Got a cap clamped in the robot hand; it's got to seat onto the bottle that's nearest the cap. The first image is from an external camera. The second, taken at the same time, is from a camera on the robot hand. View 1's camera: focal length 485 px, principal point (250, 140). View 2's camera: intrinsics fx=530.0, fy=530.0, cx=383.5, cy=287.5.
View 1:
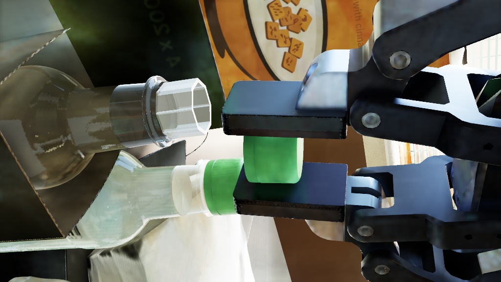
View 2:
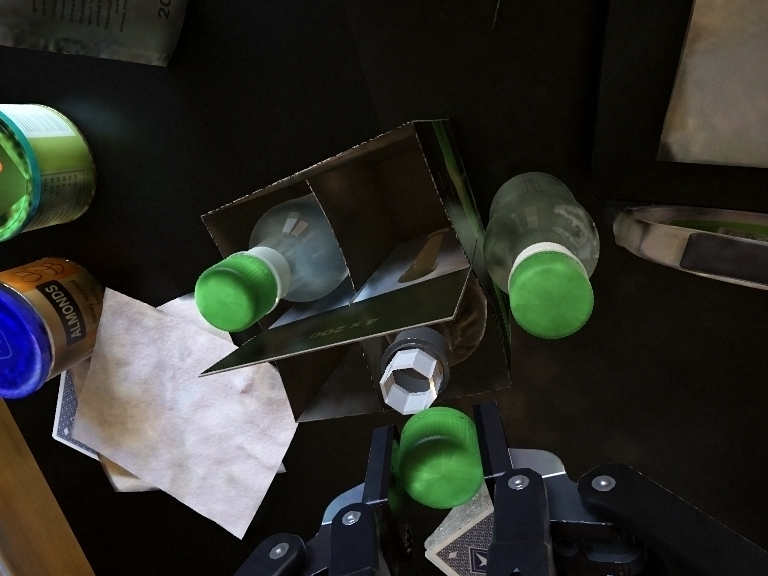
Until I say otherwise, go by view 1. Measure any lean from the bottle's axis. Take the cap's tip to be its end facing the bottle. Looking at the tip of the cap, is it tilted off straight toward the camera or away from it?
Toward
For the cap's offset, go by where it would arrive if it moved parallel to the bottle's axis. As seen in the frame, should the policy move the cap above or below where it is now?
Above
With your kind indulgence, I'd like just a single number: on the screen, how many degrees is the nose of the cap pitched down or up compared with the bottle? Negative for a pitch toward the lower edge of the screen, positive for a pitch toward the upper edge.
+7°
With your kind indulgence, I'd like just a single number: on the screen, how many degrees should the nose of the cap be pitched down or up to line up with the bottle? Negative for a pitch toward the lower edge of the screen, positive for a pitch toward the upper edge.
-7°
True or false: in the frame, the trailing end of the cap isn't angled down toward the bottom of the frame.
False
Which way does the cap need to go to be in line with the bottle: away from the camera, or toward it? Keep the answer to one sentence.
It needs to go away from the camera.
